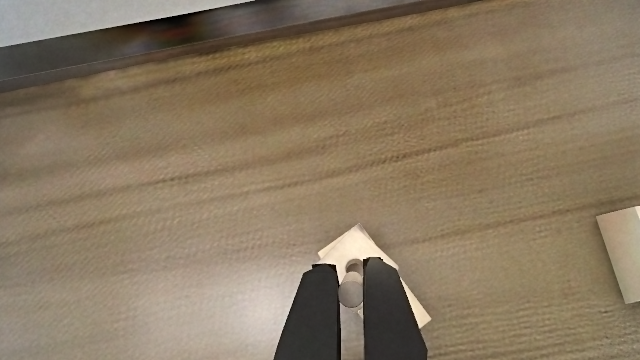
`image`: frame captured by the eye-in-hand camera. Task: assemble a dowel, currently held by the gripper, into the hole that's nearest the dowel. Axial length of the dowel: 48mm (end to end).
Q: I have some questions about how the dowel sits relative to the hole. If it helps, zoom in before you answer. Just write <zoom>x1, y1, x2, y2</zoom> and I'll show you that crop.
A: <zoom>300, 240, 400, 340</zoom>
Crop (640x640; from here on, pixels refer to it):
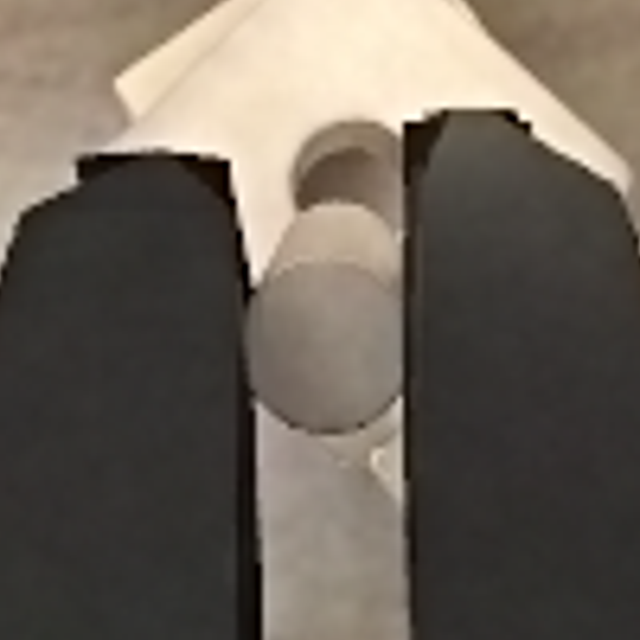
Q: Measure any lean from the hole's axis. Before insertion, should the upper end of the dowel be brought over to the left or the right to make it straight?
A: right
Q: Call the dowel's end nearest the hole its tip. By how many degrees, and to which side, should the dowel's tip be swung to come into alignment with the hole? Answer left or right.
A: 1.8 degrees, left
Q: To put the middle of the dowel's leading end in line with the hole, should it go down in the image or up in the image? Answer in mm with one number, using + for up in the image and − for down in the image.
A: 6
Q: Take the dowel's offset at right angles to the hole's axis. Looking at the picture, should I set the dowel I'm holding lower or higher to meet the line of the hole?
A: higher
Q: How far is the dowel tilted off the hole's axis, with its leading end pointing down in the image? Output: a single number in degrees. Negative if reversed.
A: -9.1
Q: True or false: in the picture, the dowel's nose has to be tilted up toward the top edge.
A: False
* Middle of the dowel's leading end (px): [338, 268]
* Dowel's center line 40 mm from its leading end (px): [327, 329]
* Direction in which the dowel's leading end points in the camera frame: [0.10, 0.17, 0.98]
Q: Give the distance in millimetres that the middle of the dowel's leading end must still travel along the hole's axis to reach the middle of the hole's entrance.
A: Hard to tell when looking along the axis: roughly 0 to 16 mm. A side view would settle it.
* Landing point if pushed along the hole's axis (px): [337, 273]
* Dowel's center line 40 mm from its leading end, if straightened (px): [347, 213]
